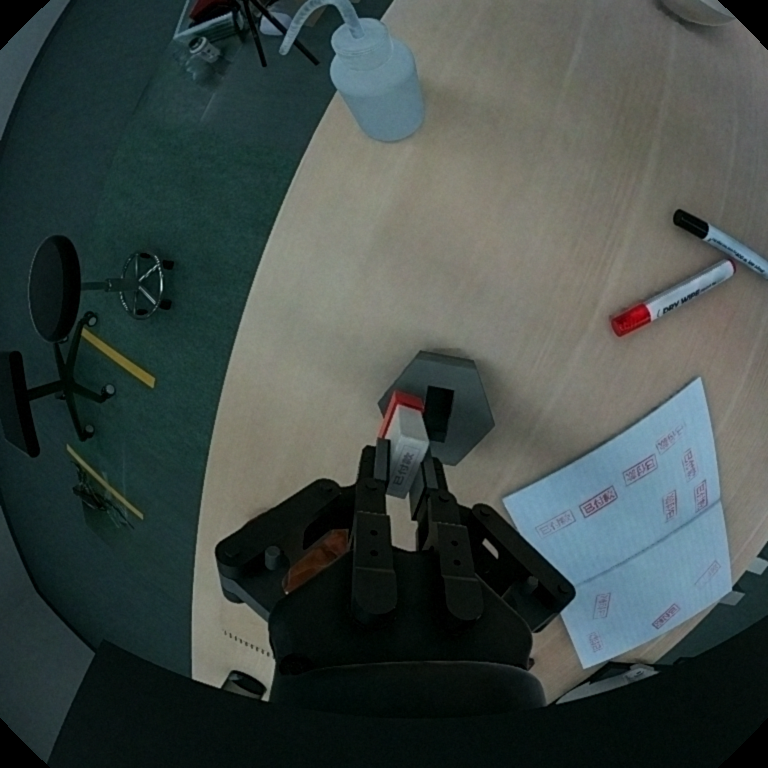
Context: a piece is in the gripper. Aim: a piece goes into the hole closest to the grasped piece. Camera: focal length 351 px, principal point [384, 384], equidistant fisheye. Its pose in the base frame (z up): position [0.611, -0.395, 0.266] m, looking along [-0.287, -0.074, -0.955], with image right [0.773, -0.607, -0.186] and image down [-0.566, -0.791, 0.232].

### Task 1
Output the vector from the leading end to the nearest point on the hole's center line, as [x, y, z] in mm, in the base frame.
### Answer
[19.8, -14.7, 0.0]
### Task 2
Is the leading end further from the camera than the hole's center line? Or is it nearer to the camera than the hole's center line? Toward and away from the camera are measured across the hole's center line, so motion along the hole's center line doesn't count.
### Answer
Further
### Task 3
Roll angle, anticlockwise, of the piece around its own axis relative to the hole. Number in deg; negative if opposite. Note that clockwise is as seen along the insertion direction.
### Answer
-10.9
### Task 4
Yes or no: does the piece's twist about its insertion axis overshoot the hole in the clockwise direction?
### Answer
Yes
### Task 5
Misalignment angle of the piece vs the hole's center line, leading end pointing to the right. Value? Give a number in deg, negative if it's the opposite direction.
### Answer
-10.8
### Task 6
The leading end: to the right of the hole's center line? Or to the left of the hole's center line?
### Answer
Left
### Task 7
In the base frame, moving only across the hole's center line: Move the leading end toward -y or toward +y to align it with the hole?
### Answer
-y
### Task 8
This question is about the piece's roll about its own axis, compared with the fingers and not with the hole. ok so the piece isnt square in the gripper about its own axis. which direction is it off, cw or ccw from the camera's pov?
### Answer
cw
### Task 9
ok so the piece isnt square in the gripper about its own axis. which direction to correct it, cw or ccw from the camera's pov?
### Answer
ccw
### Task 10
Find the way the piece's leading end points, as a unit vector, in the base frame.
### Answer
[-0.13, 0.14, -0.98]
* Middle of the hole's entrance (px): [436, 414]
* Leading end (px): [398, 420]
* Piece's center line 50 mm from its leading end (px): [401, 454]
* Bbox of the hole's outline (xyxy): [417, 385, 456, 443]
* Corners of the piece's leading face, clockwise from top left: [394, 389], [421, 398], [401, 448], [375, 440]
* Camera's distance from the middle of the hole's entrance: 24.2 cm
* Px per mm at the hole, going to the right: 1.4
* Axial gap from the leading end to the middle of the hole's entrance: 13 mm
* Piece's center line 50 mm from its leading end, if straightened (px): [384, 451]
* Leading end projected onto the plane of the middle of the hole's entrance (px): [400, 413]
